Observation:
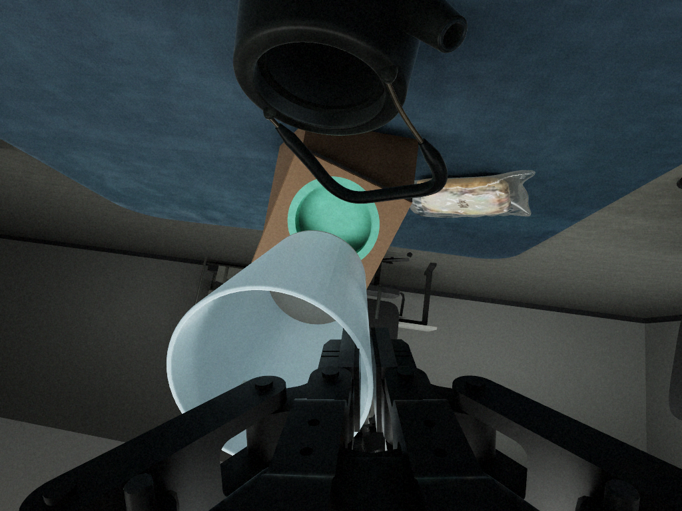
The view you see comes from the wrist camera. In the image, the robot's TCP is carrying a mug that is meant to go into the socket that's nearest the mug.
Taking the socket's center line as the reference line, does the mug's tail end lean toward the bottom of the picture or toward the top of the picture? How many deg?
0 deg
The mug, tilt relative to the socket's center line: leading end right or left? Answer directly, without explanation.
left
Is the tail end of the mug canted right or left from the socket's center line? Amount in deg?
3 deg right
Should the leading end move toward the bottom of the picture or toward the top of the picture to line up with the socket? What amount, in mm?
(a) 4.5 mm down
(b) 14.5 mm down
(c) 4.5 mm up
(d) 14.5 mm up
d
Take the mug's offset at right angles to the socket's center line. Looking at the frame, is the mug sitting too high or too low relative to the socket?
Too low
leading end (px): [314, 279]
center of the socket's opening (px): [332, 223]
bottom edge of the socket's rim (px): [332, 260]
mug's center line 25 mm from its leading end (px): [307, 295]
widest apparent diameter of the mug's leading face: 102 px
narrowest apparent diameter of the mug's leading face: 93 px
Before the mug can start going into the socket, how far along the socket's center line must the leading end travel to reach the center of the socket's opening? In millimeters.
Unclear from this far: probably 78 to 112 mm. A closer look would settle it.
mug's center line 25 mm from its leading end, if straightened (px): [304, 294]
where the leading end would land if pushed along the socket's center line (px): [339, 240]
